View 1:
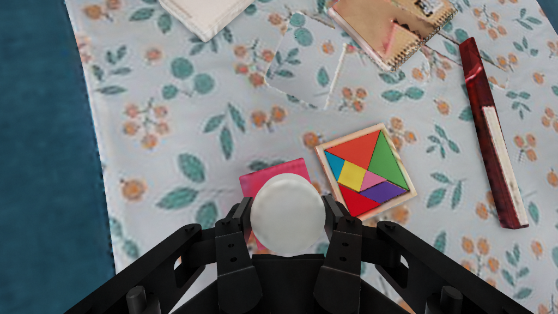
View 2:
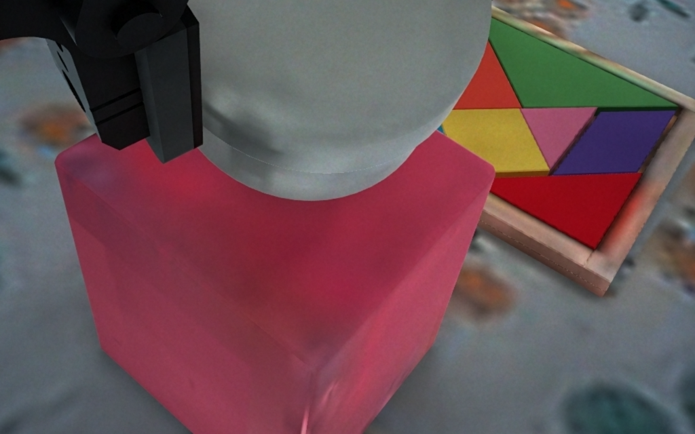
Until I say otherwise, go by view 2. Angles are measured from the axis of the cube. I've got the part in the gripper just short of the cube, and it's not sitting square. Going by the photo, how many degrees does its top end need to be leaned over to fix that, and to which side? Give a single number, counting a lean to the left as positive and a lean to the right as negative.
3.0°

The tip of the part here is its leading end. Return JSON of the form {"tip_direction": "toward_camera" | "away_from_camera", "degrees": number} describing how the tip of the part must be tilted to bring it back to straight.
{"tip_direction": "toward_camera", "degrees": 22.5}

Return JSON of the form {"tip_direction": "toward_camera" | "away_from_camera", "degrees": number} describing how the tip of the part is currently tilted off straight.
{"tip_direction": "away_from_camera", "degrees": 22.5}

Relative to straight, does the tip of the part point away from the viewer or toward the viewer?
away
